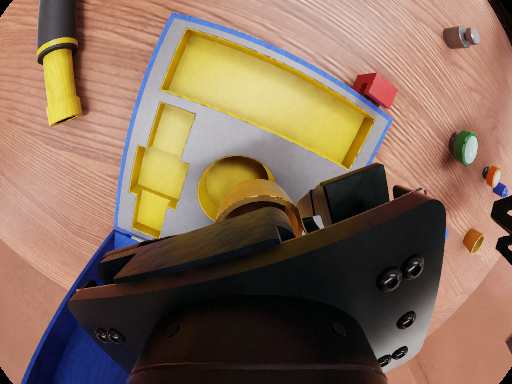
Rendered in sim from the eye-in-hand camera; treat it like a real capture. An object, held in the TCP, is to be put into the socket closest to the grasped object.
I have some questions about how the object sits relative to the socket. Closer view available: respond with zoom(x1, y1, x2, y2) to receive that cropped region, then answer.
zoom(150, 120, 340, 310)
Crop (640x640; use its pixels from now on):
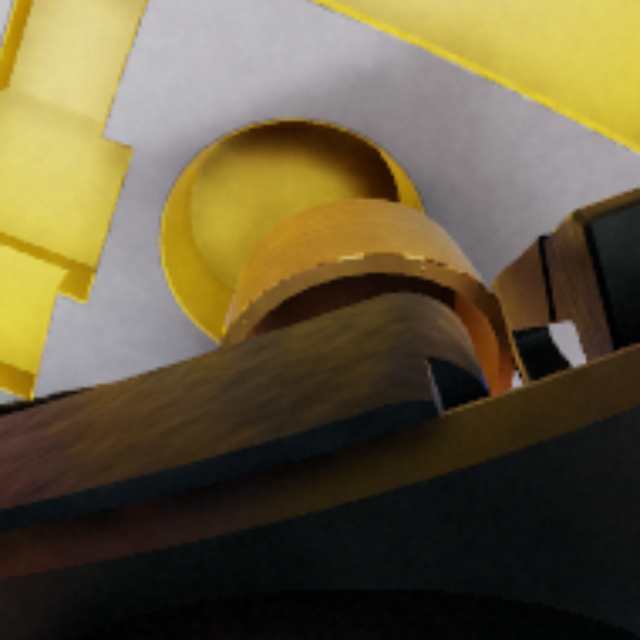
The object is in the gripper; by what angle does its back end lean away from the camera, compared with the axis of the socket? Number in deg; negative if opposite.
9
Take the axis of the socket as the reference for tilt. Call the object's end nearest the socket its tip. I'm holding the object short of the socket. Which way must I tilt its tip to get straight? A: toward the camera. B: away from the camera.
B
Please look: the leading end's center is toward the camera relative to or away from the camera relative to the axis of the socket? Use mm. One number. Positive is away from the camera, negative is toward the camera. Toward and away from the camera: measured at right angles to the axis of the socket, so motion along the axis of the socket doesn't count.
8.9
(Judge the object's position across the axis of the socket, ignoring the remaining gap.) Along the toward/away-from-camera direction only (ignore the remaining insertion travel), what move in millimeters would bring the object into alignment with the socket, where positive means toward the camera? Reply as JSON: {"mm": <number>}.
{"mm": 8.9}
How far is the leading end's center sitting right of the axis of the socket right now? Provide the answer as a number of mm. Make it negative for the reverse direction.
12.1
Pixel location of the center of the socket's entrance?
[294, 251]
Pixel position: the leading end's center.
[352, 298]
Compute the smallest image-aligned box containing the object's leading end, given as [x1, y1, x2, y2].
[235, 196, 466, 383]
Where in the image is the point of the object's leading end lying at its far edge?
[353, 382]
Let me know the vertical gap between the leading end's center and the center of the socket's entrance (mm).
6.2
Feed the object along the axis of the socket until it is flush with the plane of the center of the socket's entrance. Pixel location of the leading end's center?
[351, 285]
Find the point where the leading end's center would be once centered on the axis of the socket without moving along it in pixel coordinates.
[293, 264]
